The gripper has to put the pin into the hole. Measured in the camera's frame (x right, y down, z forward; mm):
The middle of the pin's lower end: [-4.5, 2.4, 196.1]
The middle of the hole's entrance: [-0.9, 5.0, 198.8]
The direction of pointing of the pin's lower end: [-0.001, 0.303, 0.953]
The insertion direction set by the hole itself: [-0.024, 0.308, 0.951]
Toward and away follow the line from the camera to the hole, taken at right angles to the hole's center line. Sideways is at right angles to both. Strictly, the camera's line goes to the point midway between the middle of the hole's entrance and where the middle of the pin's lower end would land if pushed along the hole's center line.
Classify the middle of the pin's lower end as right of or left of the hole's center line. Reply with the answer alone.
Left
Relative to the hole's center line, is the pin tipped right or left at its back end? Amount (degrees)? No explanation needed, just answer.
Left, 1 degree
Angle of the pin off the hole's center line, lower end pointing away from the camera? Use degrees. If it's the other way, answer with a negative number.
0
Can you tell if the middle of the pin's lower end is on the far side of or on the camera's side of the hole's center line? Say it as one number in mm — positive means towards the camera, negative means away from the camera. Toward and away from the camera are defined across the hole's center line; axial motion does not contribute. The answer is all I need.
-1.6
